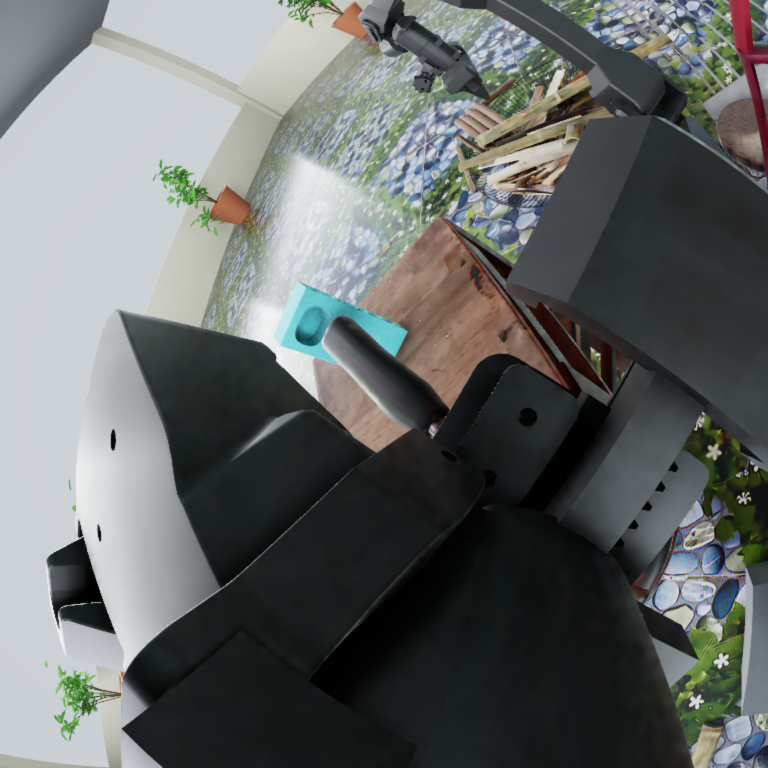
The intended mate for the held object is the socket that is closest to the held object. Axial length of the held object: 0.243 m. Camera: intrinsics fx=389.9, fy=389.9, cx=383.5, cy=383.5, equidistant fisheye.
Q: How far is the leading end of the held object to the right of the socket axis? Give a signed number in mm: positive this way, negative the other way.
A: 12
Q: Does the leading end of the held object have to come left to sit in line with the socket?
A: Yes
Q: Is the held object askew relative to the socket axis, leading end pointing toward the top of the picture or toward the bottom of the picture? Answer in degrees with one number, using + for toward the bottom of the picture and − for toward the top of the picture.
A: -1
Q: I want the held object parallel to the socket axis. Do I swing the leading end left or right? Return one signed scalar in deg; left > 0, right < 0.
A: 1
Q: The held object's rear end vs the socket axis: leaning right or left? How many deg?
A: 1 degree left
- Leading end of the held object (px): (337, 333)
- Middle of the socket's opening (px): (313, 326)
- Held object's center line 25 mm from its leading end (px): (351, 346)
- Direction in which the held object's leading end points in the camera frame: [-0.46, -0.45, 0.77]
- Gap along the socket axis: 20 mm
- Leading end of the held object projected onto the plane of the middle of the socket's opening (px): (328, 325)
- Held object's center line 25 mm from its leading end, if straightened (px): (352, 345)
